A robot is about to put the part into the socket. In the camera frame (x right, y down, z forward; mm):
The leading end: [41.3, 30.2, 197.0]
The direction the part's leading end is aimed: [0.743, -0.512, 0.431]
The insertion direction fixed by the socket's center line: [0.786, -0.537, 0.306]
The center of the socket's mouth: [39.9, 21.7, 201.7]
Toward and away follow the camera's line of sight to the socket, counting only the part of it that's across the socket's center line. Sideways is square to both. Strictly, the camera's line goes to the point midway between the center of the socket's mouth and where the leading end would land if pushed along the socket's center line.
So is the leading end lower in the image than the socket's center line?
Yes
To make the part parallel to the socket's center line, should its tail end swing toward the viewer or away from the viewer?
Away
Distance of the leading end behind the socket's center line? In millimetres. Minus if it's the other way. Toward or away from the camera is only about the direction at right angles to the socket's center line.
-1.4
